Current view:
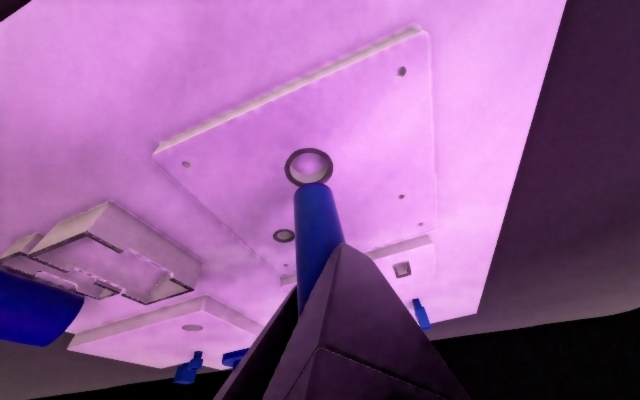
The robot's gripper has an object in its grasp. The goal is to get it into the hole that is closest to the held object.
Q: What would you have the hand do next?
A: Tilt the object's back end 4 degrees further from the camera, pivoting on its leading end. Move the object 1 mm to the left and 2 mm nearer to the camera. Then guide it straight in.
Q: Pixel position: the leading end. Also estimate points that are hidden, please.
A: (313, 198)
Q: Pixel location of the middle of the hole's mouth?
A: (308, 169)
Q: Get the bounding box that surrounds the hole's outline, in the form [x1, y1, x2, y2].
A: [289, 153, 327, 184]
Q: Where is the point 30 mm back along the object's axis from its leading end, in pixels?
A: (322, 259)
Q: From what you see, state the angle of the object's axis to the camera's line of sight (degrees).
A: 39 degrees
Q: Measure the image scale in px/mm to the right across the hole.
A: 2.2
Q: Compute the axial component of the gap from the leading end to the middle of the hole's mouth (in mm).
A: 17 mm
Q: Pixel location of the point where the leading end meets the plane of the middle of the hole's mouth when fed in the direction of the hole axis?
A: (310, 172)
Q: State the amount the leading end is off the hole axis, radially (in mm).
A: 2 mm
